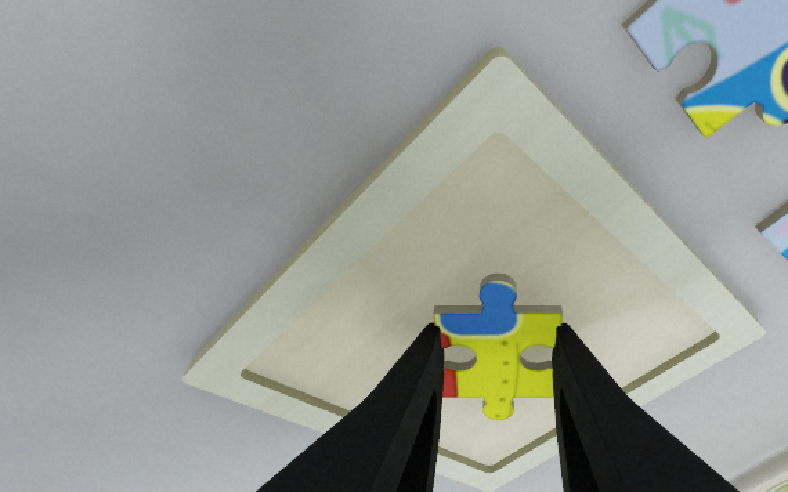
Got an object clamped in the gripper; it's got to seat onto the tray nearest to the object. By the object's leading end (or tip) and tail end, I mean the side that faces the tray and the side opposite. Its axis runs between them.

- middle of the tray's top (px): (492, 347)
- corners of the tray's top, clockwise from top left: (238, 366), (497, 120), (719, 330), (489, 467)
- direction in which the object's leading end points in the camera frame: [0.00, -0.53, 0.85]
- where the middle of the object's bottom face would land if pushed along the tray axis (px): (496, 334)
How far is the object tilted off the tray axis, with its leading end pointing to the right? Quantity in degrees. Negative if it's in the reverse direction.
6
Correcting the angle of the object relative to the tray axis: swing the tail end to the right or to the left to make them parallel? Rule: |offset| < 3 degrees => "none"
right
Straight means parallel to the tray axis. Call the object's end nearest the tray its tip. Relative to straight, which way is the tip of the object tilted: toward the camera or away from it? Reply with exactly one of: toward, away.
away
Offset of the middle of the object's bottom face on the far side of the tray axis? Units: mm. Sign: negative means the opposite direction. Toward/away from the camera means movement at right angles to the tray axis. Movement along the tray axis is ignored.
-4.8
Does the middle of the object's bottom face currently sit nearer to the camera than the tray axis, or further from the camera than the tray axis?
nearer
